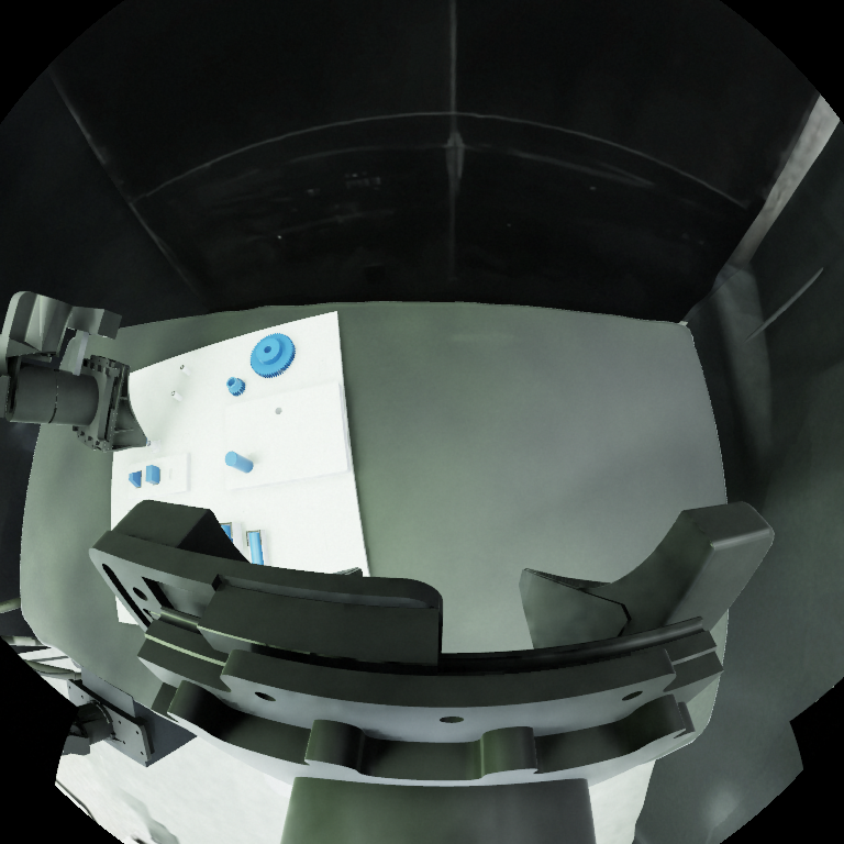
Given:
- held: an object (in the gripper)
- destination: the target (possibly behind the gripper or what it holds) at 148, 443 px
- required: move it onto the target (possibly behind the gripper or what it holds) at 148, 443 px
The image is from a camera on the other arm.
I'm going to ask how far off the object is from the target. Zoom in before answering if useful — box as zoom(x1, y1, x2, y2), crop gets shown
zoom(80, 380, 190, 490)
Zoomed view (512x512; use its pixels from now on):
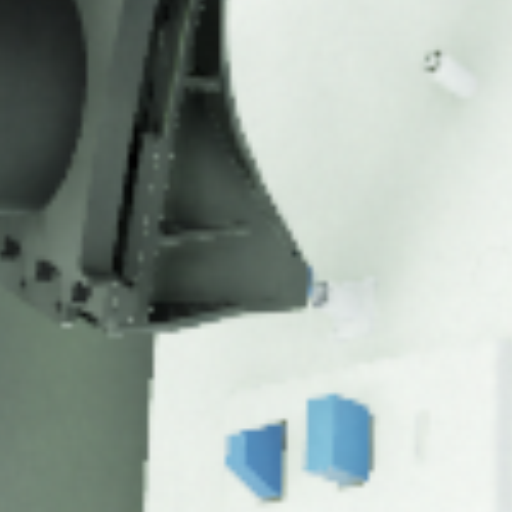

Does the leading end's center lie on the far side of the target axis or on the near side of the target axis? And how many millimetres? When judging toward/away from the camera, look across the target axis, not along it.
Unclear from this view: probably between 1.0 mm to the near side and 10.0 mm to the far side. A closer look or another angle would help.

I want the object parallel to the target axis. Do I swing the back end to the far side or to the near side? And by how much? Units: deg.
Can't tell exactly from this view: somewhere between 19.0° to the near side and 15.0° to the far side. A closer look or another angle would help.

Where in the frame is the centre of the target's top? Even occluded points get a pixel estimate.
(319, 294)

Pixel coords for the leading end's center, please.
(299, 286)

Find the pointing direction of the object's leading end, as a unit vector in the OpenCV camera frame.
[0.05, 0.32, 0.95]

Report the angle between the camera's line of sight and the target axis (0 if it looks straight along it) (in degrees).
48.4°

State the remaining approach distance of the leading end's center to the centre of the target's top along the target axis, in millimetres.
6.4 mm

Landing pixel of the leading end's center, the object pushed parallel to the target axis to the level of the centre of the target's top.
(313, 292)
